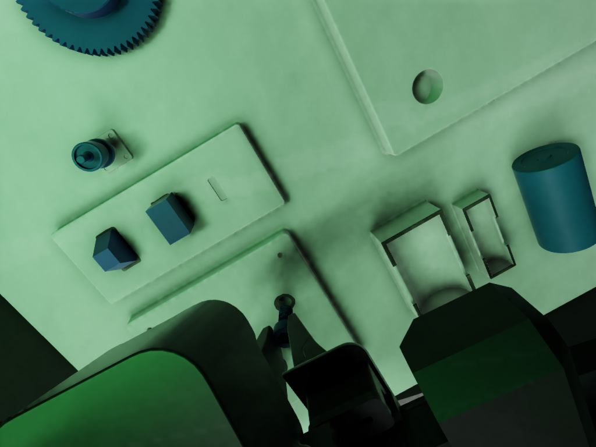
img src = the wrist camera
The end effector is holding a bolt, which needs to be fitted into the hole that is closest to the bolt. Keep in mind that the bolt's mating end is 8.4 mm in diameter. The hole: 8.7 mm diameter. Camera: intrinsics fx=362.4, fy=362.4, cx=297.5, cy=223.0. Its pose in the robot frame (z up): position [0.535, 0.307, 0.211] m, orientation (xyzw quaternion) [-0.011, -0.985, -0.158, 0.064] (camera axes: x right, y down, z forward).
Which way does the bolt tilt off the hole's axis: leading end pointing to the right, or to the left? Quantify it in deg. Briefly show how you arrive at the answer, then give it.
Leading end at (285, 310)
20 mm back along its center line: (285, 329)
If it were straight, that would be at (289, 329)
The difference has a component of 4.0 px to the left
At about 1.81 px/mm, that's 4.0 / 1.81 = 2.2 mm
Its tail end leans asin(2.2 / 20) = 6° that way, so its leading end points to the right
So: right, 6°
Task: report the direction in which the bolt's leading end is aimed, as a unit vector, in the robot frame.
[-0.11, 0.01, -0.99]
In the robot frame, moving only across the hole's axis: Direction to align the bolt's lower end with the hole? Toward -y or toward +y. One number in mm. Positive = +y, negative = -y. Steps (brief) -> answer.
Move to the right ≈ 0.1 mm, along [-0.99, -0.15, 0.00]
Move away from the viewer ≈ -2.5 mm, along [-0.15, 0.99, 0.00]
y: 0.1 × -0.15 + -2.5 × 0.99 = -2.5 mm
So: -2.5
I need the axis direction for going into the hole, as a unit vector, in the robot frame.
[0.00, 0.00, -1.00]
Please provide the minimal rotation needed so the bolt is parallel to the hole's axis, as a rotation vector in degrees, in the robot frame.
[0, -6, 0]
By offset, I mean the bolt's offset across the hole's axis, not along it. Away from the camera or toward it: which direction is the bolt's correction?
Toward the camera.
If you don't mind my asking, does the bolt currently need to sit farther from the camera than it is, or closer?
closer
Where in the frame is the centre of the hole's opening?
(284, 303)
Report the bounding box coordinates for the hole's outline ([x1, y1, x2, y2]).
[277, 296, 291, 309]
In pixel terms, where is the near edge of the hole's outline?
(283, 296)
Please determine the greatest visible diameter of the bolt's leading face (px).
14 px
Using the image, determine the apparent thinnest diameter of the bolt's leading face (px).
12 px
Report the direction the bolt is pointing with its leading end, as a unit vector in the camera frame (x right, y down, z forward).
[-0.02, -0.31, 0.95]
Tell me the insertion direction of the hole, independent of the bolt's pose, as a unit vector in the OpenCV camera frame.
[-0.13, -0.31, 0.94]
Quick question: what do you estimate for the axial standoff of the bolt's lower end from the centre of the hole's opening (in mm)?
4.4 mm
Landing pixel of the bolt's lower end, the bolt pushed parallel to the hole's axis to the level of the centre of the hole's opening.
(285, 306)
